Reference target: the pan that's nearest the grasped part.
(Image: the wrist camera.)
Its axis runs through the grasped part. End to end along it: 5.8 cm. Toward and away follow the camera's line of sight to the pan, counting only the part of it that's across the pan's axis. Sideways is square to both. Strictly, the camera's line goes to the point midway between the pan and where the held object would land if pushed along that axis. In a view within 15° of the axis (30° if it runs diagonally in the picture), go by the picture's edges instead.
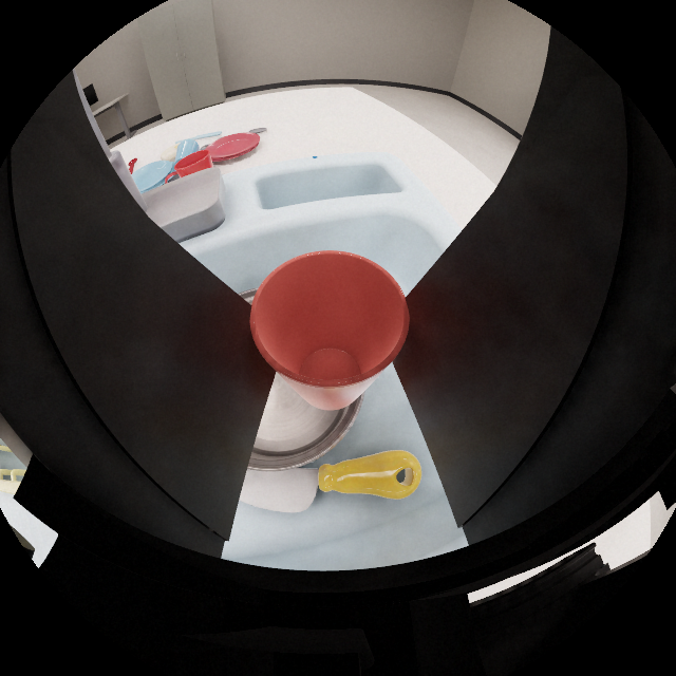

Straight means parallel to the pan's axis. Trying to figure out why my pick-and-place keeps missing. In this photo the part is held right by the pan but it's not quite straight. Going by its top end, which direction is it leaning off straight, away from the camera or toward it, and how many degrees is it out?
Away from the camera, 4°

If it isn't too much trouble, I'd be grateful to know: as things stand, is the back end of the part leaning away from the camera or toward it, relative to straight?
Away

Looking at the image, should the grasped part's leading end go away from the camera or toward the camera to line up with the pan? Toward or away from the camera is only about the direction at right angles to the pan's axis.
away
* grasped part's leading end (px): (330,377)
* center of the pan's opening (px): (266,370)
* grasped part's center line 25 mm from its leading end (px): (329,356)
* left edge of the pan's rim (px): (183,398)
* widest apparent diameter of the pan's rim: 182 px
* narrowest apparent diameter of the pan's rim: 174 px
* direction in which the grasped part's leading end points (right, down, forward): [-0.02, 0.45, 0.89]
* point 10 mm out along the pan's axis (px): (262,363)
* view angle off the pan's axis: 21°
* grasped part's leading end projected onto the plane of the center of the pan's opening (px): (329,381)
